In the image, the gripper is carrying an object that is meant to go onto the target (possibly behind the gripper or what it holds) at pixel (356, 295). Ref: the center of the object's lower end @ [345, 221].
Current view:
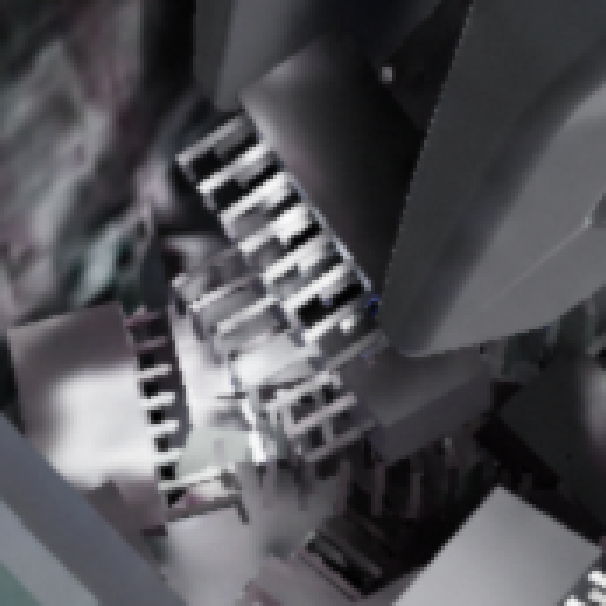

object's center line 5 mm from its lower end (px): [338, 199]
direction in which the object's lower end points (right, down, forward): [0.21, 0.22, 0.95]
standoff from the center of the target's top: 8.8 mm
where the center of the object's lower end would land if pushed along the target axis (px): [353, 295]
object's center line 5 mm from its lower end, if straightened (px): [340, 178]
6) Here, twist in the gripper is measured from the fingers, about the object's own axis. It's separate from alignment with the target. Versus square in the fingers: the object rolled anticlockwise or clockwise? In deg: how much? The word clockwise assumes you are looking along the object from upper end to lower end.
clockwise, 0.6°
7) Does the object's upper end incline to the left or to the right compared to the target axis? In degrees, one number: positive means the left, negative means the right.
+3.8
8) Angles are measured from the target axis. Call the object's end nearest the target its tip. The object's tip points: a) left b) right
b
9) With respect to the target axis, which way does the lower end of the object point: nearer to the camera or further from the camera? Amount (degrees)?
further, 18.1°
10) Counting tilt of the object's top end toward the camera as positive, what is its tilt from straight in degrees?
18.1°
